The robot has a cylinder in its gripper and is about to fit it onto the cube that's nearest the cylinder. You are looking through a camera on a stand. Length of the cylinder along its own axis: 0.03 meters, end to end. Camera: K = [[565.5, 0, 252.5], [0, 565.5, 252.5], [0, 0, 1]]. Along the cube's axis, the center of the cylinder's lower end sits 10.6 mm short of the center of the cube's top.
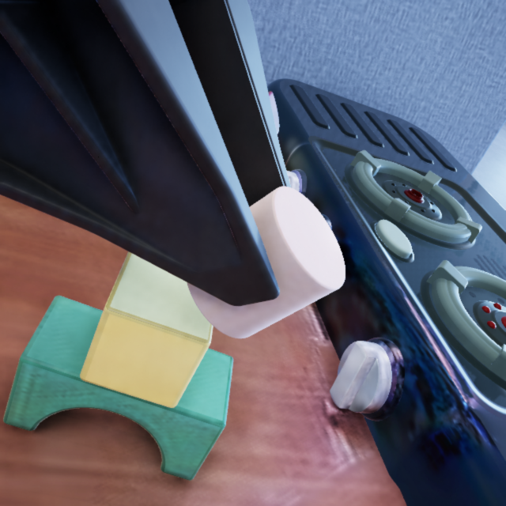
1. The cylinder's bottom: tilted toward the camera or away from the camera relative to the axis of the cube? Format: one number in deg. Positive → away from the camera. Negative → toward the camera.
4
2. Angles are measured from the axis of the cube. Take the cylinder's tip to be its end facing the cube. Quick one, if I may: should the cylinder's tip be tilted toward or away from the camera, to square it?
Toward
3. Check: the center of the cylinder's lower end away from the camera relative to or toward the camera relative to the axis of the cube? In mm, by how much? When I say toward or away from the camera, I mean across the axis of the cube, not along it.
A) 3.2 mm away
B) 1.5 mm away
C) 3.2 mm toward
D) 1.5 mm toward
C
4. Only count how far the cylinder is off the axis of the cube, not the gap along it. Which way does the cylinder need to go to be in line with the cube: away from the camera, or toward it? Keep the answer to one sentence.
It needs to go away from the camera.
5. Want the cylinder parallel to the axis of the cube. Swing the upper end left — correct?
yes
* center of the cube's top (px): (168, 290)
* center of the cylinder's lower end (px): (223, 289)
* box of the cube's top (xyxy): [103, 243, 221, 345]
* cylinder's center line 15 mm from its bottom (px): (265, 264)
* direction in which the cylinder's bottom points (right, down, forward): [-0.74, 0.47, 0.48]
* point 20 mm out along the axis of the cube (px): (192, 235)
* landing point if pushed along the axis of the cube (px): (209, 317)
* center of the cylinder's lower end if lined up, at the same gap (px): (180, 262)
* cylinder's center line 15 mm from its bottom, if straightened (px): (244, 246)
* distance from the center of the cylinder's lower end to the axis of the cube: 13.8 mm
